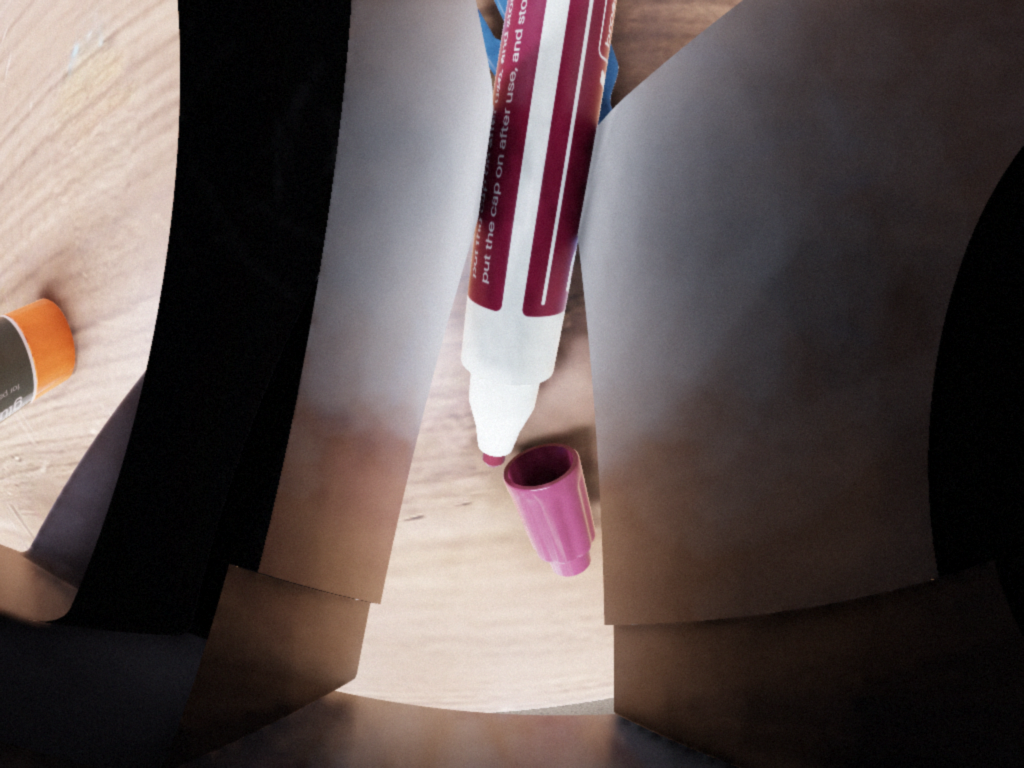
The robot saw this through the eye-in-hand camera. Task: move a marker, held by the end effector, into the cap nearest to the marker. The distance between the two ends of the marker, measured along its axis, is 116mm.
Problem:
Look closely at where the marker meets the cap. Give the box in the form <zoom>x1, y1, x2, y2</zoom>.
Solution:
<zoom>350, 330, 620, 600</zoom>
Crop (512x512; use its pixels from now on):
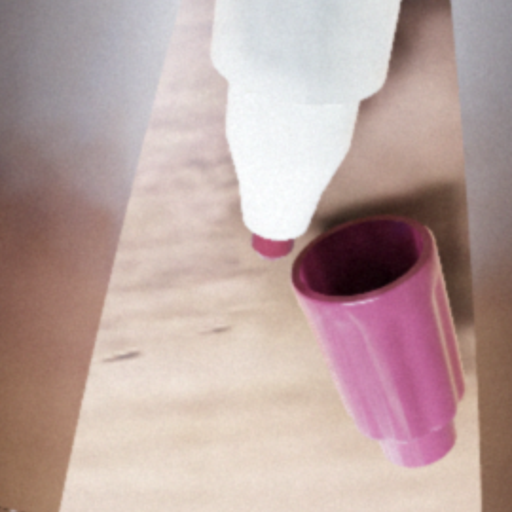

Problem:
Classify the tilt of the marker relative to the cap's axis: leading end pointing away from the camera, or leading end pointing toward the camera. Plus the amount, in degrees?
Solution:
Away, 11°

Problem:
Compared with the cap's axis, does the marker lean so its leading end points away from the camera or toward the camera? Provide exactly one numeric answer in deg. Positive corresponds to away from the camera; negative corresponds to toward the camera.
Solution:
11

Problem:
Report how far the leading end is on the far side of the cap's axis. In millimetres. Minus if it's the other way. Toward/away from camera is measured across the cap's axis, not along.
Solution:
2.3

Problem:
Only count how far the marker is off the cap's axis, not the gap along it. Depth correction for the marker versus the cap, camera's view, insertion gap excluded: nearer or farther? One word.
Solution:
nearer

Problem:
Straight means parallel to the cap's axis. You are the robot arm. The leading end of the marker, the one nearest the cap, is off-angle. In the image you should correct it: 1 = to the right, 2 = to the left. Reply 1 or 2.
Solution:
1

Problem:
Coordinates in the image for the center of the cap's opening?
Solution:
(361, 256)

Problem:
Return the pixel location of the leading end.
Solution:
(270, 254)

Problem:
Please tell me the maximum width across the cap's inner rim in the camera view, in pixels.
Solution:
127 px

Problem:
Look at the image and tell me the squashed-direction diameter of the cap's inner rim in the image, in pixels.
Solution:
69 px

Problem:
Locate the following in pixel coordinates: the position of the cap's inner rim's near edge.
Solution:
(375, 290)

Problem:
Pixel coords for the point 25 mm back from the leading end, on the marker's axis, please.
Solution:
(299, 55)

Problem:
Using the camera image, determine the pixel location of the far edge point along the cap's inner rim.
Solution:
(347, 226)

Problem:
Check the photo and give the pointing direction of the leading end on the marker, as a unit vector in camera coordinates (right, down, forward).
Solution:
[-0.13, 0.87, 0.48]

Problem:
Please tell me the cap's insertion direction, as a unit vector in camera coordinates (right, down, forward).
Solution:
[0.28, 0.88, 0.38]

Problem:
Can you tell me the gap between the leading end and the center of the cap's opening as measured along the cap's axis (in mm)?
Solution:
2.7 mm

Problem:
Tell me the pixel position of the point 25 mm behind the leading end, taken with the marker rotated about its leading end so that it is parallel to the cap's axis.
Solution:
(196, 53)

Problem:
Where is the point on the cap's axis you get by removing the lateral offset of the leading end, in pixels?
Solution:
(354, 236)

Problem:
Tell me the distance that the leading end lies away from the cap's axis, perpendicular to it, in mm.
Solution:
9.8 mm
